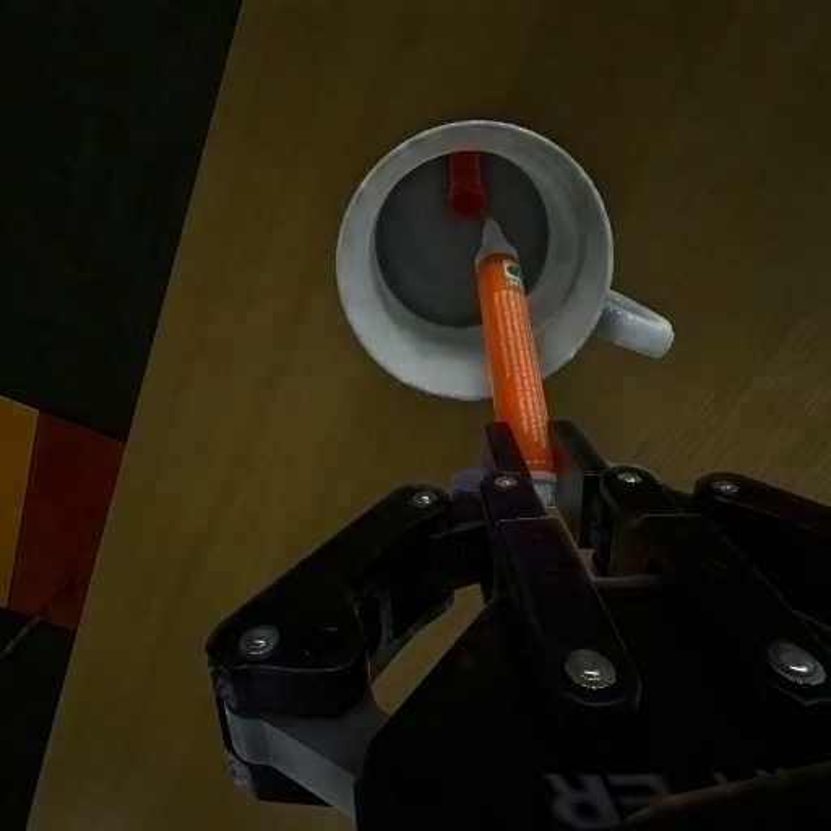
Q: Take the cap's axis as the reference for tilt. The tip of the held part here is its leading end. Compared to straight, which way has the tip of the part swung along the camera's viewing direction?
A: Away from the camera
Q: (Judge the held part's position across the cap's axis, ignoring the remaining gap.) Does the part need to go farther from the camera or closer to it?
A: Closer to the camera, by 1.5 mm.
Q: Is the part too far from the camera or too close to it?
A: Too far from the camera, by 1.5 mm.
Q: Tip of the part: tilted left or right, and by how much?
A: Left by 2°
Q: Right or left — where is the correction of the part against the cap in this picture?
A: Left
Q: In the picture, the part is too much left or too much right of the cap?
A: Too much right
